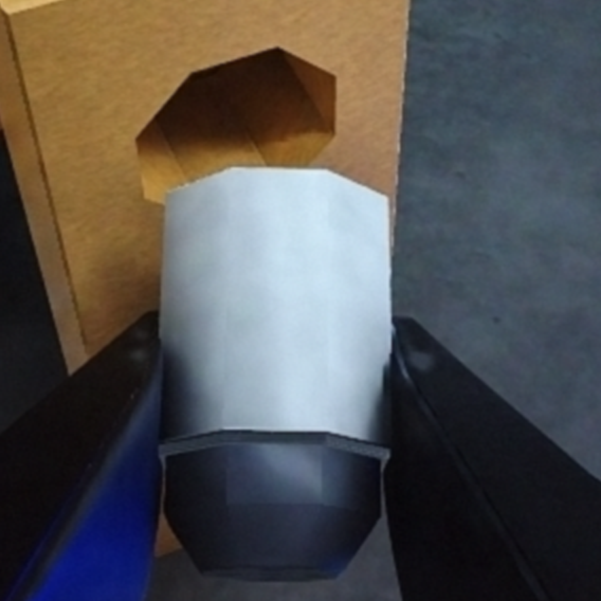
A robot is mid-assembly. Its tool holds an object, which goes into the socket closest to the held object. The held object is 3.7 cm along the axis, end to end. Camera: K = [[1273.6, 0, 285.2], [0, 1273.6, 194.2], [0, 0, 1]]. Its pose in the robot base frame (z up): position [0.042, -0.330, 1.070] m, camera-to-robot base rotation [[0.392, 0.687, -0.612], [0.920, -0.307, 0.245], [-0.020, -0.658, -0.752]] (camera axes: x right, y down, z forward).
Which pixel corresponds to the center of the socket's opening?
(239, 137)
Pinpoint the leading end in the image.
(276, 207)
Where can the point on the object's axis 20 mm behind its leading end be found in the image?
(273, 396)
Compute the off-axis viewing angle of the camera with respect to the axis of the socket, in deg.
49
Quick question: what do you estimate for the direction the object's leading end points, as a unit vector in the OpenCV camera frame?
[0.01, -0.92, 0.38]
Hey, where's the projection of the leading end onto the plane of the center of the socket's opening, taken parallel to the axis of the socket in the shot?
(236, 137)
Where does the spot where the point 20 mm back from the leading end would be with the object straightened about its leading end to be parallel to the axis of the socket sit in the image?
(358, 354)
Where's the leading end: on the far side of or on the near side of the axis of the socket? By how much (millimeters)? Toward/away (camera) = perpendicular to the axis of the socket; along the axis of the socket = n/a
0.3 mm to the near side
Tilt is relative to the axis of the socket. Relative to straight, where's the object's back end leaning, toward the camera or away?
It's leaning away from the camera.
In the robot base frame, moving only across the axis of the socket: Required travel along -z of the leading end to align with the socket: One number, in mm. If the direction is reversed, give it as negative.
+0.2
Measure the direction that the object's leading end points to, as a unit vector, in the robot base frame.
[-0.87, 0.39, 0.32]
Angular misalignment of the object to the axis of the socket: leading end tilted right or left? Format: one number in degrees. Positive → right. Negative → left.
+28
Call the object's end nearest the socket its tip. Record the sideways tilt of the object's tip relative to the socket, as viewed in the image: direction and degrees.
Right, 28°
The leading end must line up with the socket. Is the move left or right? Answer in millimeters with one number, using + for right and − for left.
+0.3
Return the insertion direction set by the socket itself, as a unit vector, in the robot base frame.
[-1.00, 0.00, 0.00]
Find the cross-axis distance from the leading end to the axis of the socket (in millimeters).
0.4
